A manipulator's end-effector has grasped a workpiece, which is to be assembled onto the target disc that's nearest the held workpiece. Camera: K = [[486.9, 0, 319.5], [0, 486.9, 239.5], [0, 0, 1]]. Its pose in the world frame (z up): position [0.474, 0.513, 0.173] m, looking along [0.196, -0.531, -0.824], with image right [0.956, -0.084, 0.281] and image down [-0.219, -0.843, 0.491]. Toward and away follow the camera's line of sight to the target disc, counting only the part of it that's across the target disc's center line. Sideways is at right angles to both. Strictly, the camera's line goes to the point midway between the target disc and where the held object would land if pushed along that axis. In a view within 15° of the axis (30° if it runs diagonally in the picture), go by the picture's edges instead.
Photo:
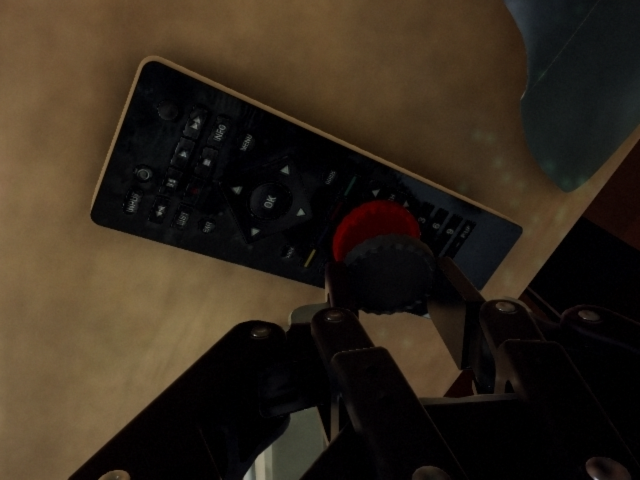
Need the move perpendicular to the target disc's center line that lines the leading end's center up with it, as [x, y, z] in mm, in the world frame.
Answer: [3.0, 0.4, 0.0]
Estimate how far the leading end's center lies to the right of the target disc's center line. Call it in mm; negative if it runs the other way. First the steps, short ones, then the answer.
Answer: Leading end at (386, 269), target disc at (379, 247)
Gap along the axis ≈ 13.5 mm
Pushed straight on, it lands at (372, 249)
Its miss has a component of 7.8 px to the left
Scale that way ≈ 2.73 px/mm
Offset = 7.8 / 2.73 = 2.9 mm
Answer: -2.9
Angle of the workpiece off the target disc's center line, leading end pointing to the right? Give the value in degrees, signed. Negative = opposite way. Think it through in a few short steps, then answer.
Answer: Leading end at (386, 269)
10 mm back along its center line: (391, 290)
If it were straight, that would be at (398, 286)
The difference has a component of 8.2 px to the left
At about 3.06 px/mm, that's 8.2 / 3.06 = 2.7 mm
Its back end leans asin(2.7 / 10) = 16° that way, so its leading end points to the right
Answer: +16
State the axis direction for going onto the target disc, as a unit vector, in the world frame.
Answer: [0.00, 0.00, -1.00]
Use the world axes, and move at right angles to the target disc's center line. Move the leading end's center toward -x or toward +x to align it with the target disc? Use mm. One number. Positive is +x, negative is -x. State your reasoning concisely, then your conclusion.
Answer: Move to the right ≈ 2.9 mm, along [0.88, 0.48, 0.00]
Move away from the viewer ≈ 1.1 mm, along [0.48, -0.88, 0.00]
x: 2.9 × 0.88 + 1.1 × 0.48 = 3.1 mm
Answer: +3.1
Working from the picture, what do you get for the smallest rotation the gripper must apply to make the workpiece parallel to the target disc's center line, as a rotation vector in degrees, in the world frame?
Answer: [-7, 14, 0]
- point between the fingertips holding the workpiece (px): (386, 284)
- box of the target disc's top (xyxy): [337, 206, 420, 284]
